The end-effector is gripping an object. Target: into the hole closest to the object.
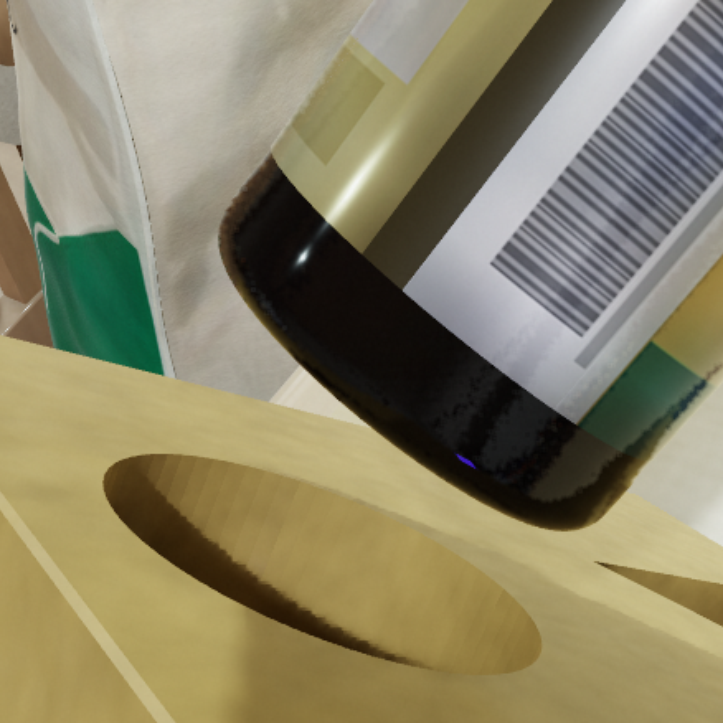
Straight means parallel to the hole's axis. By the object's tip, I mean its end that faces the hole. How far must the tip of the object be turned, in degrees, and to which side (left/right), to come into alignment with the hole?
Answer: 16 degrees, right

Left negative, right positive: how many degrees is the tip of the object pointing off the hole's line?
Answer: -16°

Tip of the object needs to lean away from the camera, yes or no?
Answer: No

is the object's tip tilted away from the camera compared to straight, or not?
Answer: yes

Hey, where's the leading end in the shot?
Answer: x=400, y=387

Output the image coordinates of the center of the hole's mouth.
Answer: x=330, y=553

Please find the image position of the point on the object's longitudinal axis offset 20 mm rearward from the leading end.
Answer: x=528, y=226

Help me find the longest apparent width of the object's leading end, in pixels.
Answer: 463 px

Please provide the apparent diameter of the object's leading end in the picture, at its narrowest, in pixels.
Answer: 98 px

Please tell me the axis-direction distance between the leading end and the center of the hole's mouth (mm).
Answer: 18.8 mm

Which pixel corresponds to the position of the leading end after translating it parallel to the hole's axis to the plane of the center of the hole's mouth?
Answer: x=332, y=552
